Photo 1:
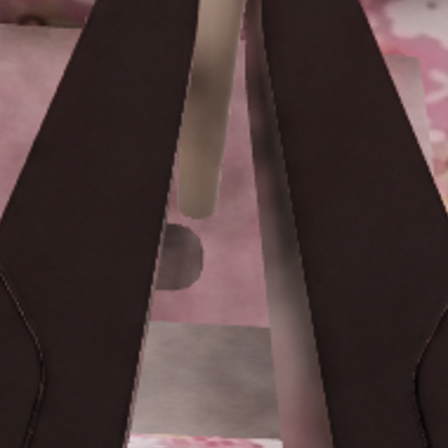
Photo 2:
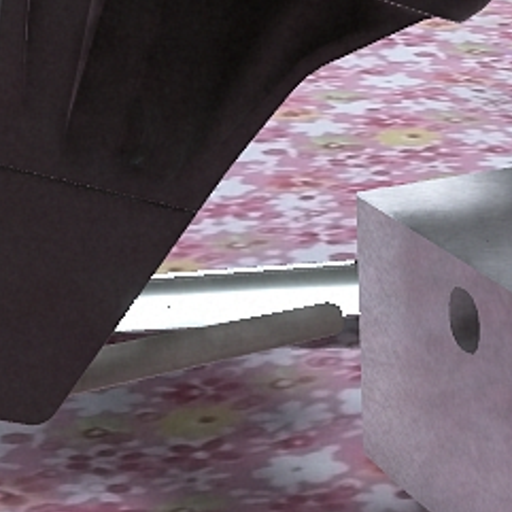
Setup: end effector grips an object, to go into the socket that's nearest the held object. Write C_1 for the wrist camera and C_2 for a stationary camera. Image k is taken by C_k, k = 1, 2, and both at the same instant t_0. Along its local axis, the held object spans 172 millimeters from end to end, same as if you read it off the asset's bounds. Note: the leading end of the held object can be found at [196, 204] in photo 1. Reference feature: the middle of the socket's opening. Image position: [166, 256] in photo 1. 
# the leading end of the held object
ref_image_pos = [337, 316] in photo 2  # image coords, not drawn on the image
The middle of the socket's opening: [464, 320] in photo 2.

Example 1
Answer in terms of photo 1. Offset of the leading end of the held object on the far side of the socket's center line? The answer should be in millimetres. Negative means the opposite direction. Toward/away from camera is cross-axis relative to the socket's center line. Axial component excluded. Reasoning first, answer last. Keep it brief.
Photo 1: leading end at [196, 204], socket at [166, 256]
Photo 2: leading end at [337, 316], socket at [464, 320]
Let g be the gap along the axis, d the offset away from photo 1's camera, and s the offset to the right in photo 1
s ≈ 2.3 mm
In photo 1 it looks 6.0 mm out along the axis: 0.47 g + 0.88 d - 0.01 s = 6.0
In photo 2 it looks 16.7 mm out along the axis: 0.9 g + 0.23 d + 0.37 s = 16.7
Solving: g = 18.4 mm, d = -3.0 mm
Answer: -3.0

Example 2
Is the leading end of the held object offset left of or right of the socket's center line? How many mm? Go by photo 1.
Right, 2.3 mm

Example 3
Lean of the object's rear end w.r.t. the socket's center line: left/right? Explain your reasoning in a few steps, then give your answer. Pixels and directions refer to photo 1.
Leading end at [196, 204]
30 mm back along its center line: [212, 41]
If it were straight, that would be at [230, 42]
The difference has a component of 17.2 px left
At about 10.65 px/mm, that's 17.2 / 10.65 = 1.6 mm
Its rear end leans asin(1.6 / 30) = 3° that way, so its leading end points right
Answer: Left

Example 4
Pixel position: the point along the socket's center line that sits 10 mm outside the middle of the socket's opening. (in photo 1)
[174, 215]

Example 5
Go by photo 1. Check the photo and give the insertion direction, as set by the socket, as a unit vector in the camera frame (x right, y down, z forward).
[-0.11, 0.66, 0.74]

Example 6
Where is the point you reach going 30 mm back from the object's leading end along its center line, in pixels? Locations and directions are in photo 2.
[132, 360]

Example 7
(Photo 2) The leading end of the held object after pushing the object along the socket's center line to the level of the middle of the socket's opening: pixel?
[457, 294]

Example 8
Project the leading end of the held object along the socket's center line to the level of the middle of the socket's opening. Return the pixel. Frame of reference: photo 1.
[181, 281]
